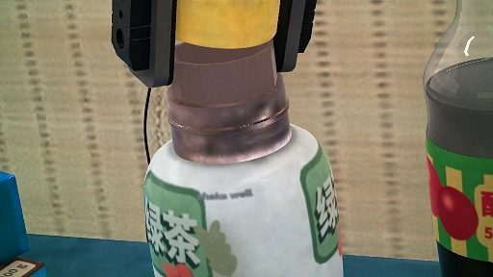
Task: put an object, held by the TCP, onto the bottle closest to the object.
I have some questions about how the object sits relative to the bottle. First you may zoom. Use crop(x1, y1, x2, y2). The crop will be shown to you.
crop(100, 0, 280, 180)
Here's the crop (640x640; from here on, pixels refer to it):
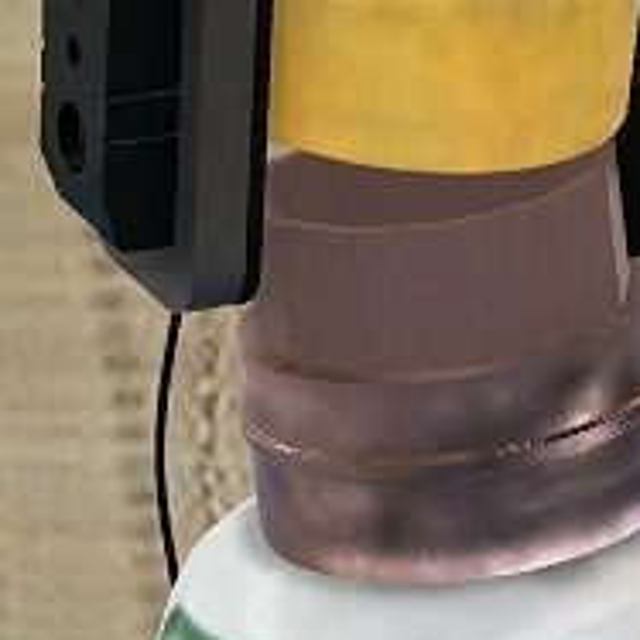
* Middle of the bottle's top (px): (426, 169)
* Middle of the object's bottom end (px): (406, 84)
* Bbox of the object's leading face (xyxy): [184, 1, 626, 175]
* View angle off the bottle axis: 73°
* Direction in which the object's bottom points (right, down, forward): [-0.12, 0.88, 0.46]
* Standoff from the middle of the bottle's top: 7.4 mm
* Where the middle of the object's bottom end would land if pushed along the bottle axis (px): (416, 161)
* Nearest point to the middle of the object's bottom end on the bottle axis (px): (416, 92)

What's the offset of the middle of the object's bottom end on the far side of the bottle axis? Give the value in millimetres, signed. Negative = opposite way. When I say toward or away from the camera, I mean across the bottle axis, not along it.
3.0

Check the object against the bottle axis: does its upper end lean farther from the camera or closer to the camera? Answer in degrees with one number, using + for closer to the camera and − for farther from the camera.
7

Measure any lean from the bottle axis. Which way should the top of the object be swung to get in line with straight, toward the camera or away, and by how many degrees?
Away from the camera, 7°

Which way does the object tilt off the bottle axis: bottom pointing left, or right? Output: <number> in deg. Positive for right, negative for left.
-13
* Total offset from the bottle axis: 3.1 mm
